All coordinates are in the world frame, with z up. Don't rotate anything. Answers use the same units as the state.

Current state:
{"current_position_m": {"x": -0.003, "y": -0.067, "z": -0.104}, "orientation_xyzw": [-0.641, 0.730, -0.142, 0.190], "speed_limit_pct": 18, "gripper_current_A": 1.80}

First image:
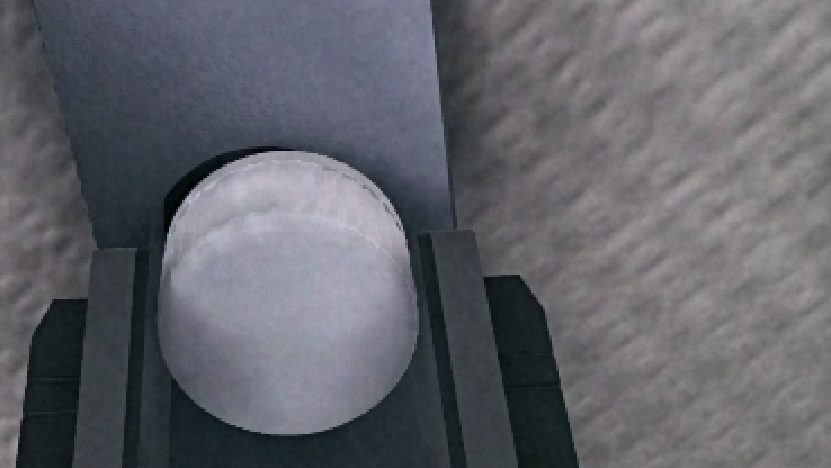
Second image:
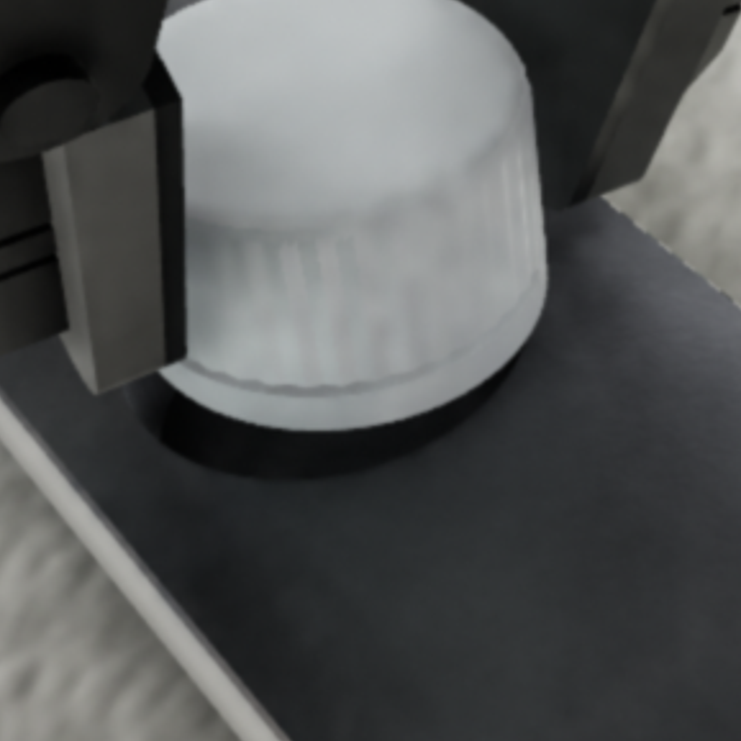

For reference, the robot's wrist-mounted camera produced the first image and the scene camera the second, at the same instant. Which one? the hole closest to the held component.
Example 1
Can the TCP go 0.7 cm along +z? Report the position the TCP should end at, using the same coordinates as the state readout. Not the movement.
{"x": -0.003, "y": -0.067, "z": -0.097}
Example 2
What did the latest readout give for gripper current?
1.80 A
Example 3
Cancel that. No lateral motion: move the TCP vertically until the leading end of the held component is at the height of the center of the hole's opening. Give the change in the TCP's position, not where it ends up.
{"x": 0.000, "y": 0.000, "z": -0.002}
